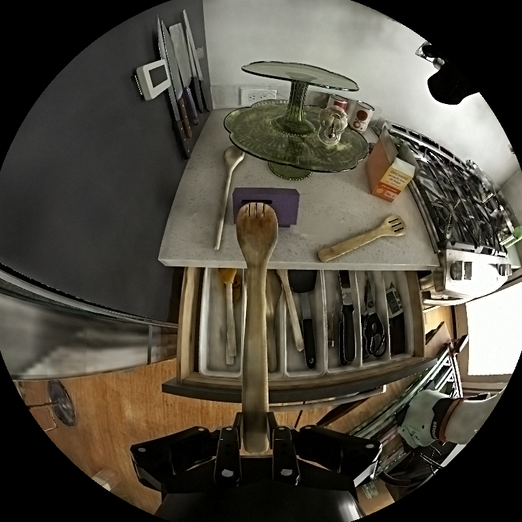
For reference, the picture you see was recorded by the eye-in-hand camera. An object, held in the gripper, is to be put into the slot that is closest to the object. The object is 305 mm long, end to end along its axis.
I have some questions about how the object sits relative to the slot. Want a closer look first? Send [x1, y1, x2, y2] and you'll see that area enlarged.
[170, 160, 320, 310]
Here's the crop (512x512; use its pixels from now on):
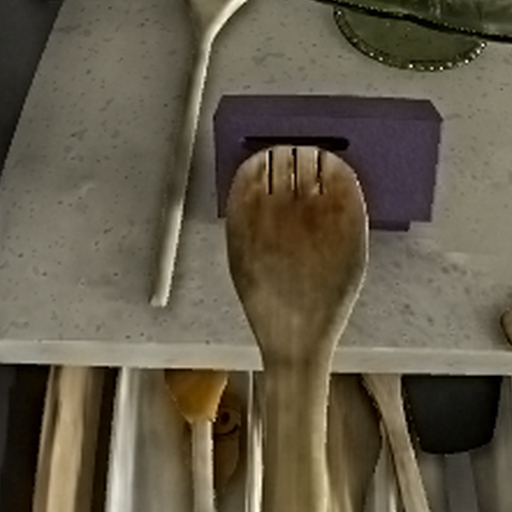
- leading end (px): [294, 147]
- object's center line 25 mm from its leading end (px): [293, 187]
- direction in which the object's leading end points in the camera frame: [-0.01, -0.85, 0.52]
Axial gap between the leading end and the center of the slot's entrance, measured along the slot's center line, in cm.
Hard to tell at this size: probably 0.00 to 2.40 cm. A closer look would settle it.
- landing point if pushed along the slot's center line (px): [294, 144]
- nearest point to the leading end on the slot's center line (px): [294, 147]
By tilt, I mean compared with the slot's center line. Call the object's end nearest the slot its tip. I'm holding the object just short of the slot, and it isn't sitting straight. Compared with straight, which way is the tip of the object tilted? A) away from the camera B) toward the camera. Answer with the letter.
B
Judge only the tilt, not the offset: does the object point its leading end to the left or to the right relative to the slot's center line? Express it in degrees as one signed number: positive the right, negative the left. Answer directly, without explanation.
-0.7
